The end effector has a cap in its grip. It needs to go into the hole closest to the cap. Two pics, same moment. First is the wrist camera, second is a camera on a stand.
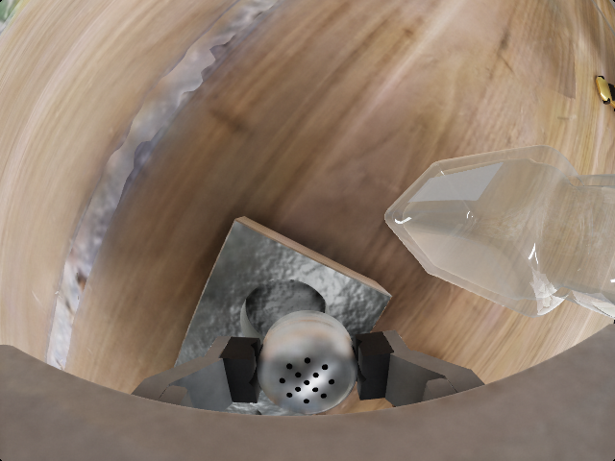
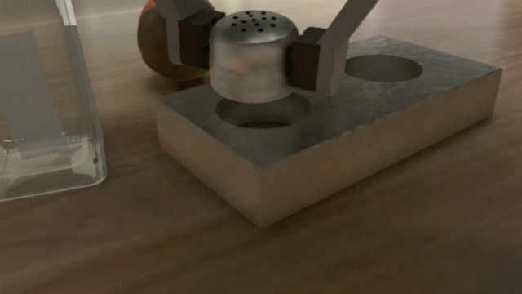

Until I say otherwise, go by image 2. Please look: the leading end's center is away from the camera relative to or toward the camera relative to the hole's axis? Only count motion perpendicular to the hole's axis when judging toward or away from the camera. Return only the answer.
Away

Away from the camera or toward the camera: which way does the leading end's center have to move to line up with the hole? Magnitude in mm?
Toward, 12 mm

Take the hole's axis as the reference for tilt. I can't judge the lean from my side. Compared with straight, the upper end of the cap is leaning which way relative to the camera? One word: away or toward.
toward

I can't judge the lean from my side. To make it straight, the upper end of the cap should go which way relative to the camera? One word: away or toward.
away
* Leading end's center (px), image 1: [307, 352]
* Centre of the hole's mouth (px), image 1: [285, 322]
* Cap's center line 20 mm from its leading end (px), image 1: [306, 378]
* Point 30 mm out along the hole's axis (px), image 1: [285, 369]
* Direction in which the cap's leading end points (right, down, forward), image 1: [0.01, 0.05, 1.00]
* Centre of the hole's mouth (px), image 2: [263, 106]
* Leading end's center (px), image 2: [255, 77]
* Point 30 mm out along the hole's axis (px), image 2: [261, 20]
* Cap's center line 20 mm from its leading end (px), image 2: [254, 26]
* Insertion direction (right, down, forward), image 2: [0.03, 0.87, 0.48]
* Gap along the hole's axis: 6 mm
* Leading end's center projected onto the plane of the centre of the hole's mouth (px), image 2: [255, 93]
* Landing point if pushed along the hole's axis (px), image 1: [306, 344]
